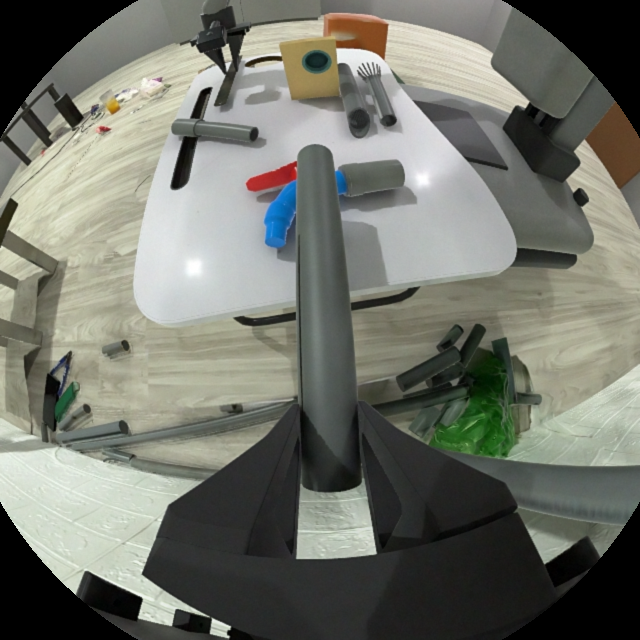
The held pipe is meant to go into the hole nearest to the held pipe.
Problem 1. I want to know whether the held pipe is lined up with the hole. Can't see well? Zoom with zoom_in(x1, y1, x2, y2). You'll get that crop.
zoom_in(180, 0, 520, 340)
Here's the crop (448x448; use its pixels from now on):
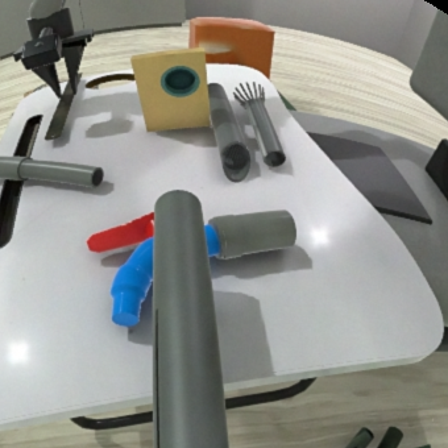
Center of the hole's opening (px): (180, 81)
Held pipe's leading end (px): (177, 208)
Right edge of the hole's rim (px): (196, 81)
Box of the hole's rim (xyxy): [164, 68, 195, 94]
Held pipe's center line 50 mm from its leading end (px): (181, 264)
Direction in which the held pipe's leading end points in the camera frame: [-0.04, -0.95, 0.32]

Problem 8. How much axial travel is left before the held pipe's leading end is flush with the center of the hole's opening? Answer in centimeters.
Unclear from this far: probably 20.40 to 24.50 cm. A closer look would settle it.
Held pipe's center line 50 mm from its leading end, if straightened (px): (179, 270)
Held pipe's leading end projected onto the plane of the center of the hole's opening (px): (175, 89)

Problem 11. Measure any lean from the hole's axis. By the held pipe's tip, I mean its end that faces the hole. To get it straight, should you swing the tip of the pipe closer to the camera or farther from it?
closer

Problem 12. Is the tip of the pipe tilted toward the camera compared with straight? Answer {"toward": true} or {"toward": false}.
{"toward": false}

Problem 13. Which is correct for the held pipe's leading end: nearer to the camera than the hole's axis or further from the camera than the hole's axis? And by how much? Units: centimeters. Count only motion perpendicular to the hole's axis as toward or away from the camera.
Further, 0.98 cm

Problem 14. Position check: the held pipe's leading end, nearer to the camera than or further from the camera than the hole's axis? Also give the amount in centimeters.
Further, 0.98 cm

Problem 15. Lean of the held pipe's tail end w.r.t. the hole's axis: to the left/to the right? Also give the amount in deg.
Right, 1.3°
